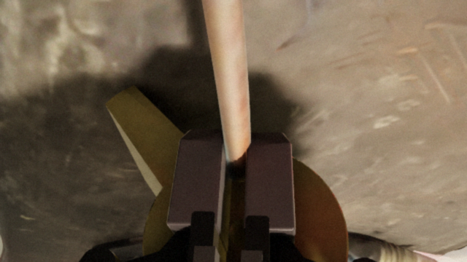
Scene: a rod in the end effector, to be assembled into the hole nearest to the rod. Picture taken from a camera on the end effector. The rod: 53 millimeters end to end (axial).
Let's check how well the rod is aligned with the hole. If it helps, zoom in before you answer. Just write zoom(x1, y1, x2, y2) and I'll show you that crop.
zoom(120, 12, 370, 262)
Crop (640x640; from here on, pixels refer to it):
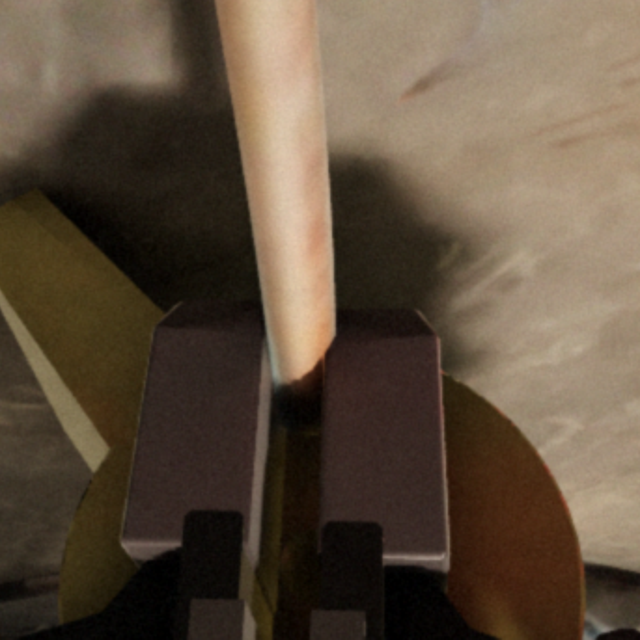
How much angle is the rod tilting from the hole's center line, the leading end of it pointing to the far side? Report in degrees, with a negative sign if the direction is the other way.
-1
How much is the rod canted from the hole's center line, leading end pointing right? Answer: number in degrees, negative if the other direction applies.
0
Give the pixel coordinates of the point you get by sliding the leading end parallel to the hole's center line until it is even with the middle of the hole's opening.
(315, 486)
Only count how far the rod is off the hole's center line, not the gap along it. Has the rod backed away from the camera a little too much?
Yes
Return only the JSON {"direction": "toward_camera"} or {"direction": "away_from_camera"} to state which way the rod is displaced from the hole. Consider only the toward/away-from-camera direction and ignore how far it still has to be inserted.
{"direction": "away_from_camera"}
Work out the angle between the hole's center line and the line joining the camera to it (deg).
20 degrees
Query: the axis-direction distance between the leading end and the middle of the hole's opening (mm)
14 mm
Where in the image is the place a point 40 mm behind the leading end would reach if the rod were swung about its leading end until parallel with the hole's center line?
(270, 83)
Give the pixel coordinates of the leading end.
(308, 421)
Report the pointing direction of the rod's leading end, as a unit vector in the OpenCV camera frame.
[0.06, 0.55, 0.83]
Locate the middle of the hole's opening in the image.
(317, 566)
